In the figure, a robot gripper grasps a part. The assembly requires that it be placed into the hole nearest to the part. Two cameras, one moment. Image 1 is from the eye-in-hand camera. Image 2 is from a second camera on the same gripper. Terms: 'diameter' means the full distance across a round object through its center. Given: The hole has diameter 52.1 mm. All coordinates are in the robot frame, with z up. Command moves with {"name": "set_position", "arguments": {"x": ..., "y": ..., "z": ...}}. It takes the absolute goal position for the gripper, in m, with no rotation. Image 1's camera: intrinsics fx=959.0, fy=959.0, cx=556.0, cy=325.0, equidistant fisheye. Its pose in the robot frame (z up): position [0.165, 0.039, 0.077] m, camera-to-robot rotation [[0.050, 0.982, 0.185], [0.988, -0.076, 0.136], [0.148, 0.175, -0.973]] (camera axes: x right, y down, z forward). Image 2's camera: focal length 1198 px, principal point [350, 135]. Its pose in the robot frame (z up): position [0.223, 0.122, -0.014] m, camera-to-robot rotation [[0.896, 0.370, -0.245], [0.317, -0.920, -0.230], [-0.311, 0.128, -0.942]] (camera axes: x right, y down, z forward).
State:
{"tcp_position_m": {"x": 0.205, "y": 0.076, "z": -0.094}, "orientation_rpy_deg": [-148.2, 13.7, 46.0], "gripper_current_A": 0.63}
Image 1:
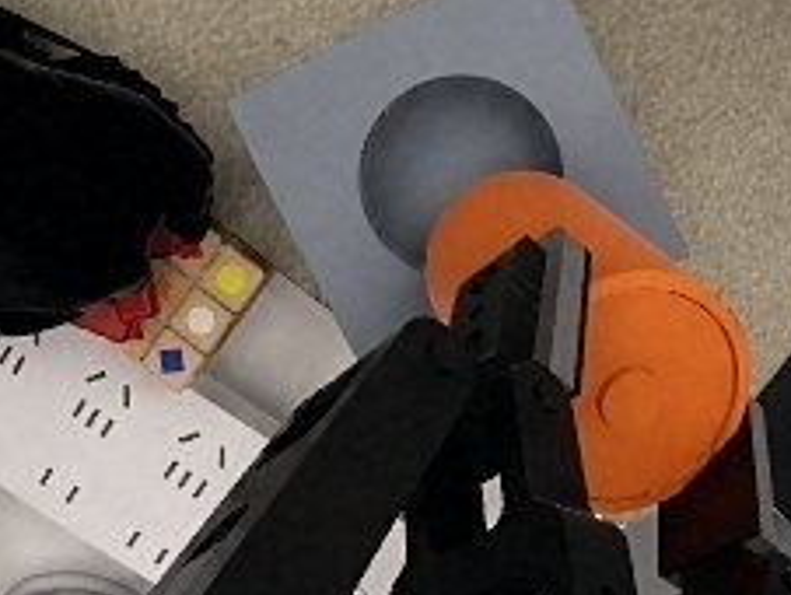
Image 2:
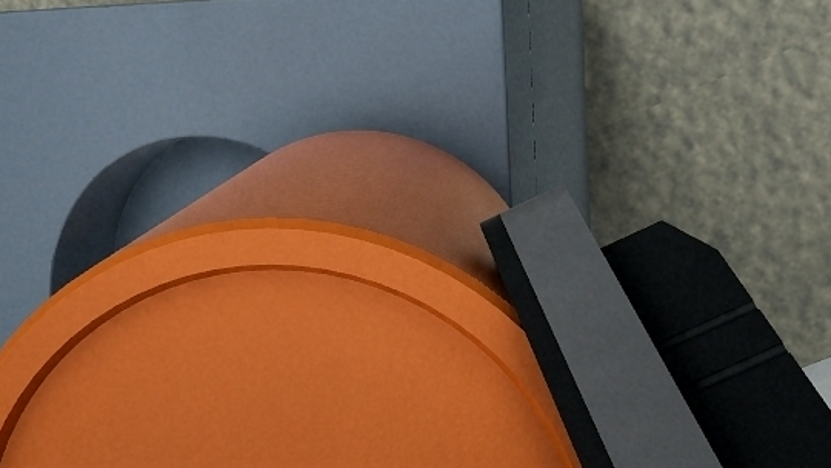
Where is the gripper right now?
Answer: {"x": 0.205, "y": 0.076, "z": -0.094}
